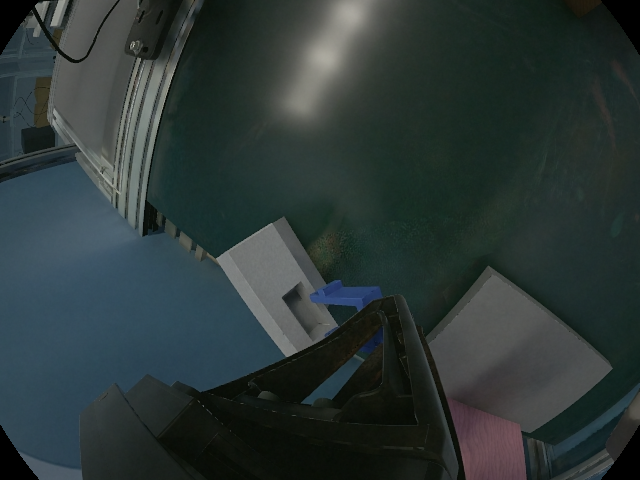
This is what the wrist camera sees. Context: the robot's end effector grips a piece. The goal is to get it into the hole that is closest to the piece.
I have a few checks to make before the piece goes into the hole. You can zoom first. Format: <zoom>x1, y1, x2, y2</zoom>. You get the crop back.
<zoom>270, 270, 380, 380</zoom>
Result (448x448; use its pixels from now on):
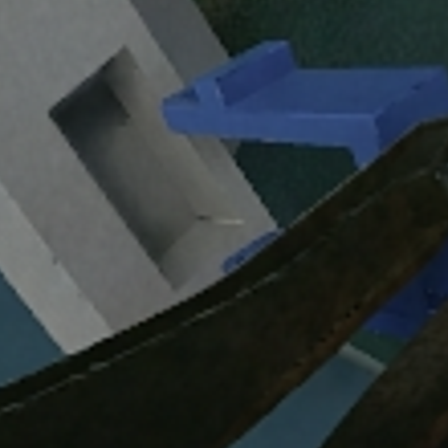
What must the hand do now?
Tilt the piece's rear end 4° up in the image, pivoting on its leading end. Turn it 13° counterclockwise, as seen from its rear end. Move the piece 1.1 mm up in the image and 10.9 mm toward the camera. Then slide it straight in.
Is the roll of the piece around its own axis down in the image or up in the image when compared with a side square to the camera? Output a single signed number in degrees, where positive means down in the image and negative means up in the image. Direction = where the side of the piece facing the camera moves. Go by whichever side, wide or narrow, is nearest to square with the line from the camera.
+34
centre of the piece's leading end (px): (220, 181)
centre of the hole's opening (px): (150, 171)
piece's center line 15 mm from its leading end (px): (286, 190)
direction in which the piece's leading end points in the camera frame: [-0.57, 0.15, 0.81]
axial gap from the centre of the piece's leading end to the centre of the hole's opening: 1.5 mm
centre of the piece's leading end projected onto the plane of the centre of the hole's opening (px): (214, 180)
